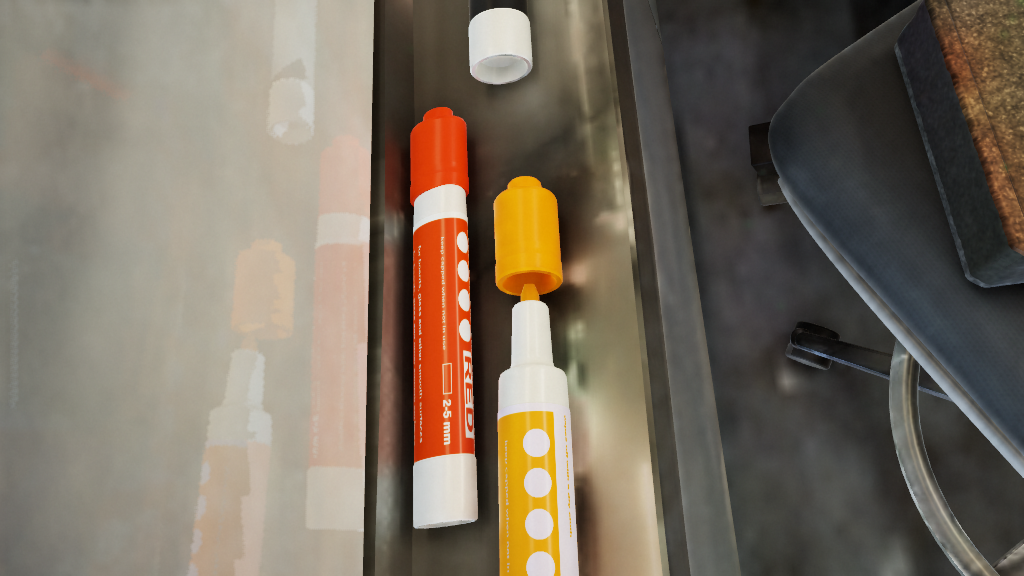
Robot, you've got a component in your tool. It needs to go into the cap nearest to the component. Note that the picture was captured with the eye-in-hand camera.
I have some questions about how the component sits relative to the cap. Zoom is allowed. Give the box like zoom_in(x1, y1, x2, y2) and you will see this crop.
zoom_in(430, 200, 640, 410)
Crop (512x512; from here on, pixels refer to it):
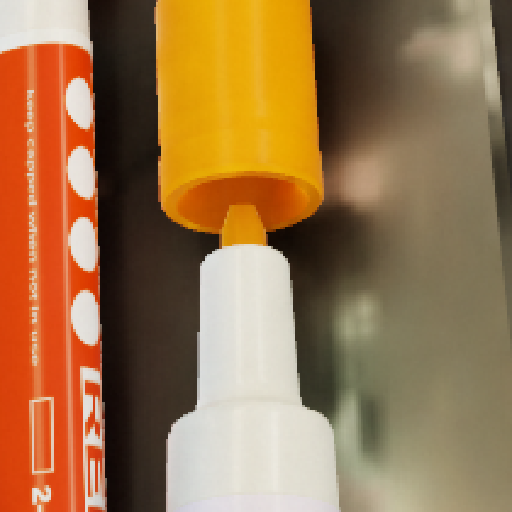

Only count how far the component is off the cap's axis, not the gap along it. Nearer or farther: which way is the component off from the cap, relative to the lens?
Nearer

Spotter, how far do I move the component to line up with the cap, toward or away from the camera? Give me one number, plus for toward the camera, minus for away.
-3.4 mm

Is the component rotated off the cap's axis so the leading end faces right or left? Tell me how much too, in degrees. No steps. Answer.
Right, 0.6°

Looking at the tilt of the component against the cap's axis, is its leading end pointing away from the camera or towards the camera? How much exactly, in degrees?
Away, 3.2°

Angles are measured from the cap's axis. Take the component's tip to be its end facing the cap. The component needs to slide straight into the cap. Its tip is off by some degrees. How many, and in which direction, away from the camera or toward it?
3.2 degrees, away from the camera.
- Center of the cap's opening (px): [242, 203]
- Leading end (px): [242, 206]
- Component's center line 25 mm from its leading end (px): [251, 429]
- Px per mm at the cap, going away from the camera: 3.6
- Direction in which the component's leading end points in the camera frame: [-0.02, -0.90, 0.44]
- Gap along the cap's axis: 1.8 mm
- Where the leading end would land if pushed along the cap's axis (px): [241, 191]
